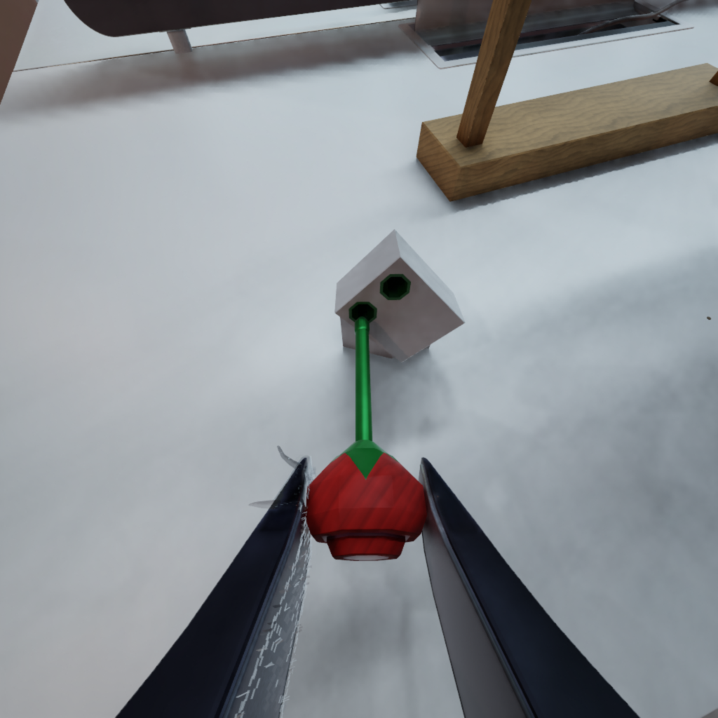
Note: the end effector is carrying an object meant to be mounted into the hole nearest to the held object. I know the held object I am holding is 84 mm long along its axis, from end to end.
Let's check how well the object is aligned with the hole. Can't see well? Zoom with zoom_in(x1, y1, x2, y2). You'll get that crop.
zoom_in(300, 290, 400, 390)
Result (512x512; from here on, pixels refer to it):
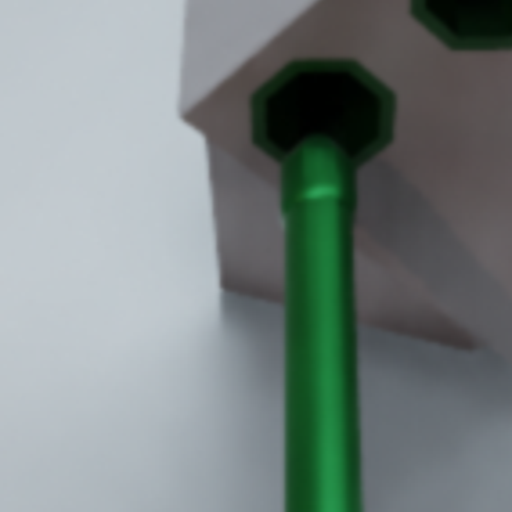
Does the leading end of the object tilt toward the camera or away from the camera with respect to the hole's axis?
toward
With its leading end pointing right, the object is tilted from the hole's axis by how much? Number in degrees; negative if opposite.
0
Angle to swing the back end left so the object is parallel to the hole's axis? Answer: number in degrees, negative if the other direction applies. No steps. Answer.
0
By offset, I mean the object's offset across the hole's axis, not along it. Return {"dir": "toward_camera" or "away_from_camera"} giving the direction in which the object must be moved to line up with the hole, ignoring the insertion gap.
{"dir": "toward_camera"}
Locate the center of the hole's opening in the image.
(322, 118)
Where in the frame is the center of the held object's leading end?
(317, 144)
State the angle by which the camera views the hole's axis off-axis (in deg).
38°
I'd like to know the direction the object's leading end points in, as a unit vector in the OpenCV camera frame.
[-0.01, -0.78, 0.62]
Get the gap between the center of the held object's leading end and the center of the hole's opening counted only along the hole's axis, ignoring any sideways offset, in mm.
1.3 mm
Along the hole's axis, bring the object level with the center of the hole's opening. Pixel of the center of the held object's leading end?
(316, 134)
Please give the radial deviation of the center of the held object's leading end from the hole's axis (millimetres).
1.7 mm
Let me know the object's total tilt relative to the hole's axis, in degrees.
5°
